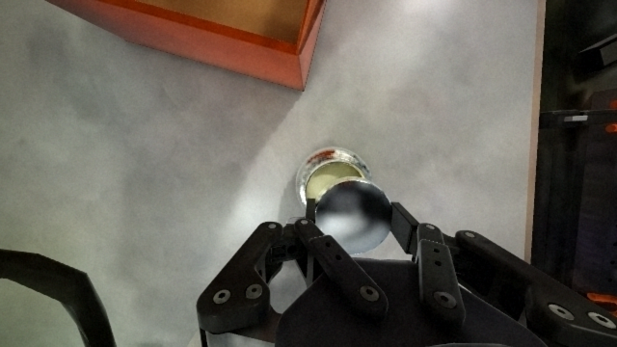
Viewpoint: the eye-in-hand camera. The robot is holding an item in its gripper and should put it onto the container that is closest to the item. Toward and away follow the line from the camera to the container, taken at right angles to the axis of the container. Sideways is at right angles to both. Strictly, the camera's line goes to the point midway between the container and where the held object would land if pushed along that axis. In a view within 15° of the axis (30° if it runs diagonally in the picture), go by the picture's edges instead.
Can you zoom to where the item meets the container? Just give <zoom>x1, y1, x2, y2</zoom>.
<zoom>290, 140, 450, 300</zoom>
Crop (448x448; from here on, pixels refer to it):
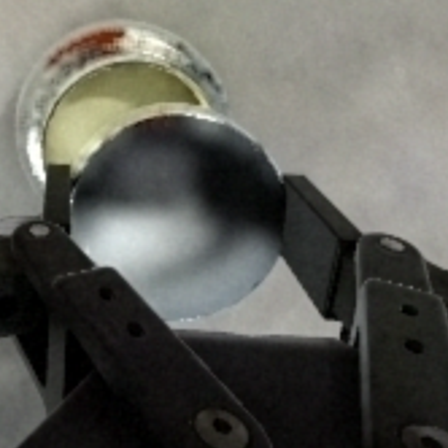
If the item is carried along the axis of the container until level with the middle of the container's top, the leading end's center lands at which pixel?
x=161, y=191
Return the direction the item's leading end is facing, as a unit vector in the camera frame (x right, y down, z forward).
[0.03, -0.18, 0.98]
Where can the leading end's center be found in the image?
x=168, y=204
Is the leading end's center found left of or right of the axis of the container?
right
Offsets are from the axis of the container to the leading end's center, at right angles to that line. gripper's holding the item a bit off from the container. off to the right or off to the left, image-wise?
to the right
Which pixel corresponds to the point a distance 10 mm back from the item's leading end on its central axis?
x=174, y=217
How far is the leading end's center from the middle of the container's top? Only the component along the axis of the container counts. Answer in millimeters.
Hard to tell at this size: about 0 to 18 mm. A closer look would help.
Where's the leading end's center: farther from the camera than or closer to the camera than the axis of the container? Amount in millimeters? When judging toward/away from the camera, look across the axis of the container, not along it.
16.3 mm farther
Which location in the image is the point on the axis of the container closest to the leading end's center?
x=137, y=161
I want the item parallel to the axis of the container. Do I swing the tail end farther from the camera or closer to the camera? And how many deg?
0.1° closer
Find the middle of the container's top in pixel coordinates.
x=132, y=151
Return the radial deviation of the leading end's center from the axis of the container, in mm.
16.5
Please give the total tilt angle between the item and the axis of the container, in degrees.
1.5
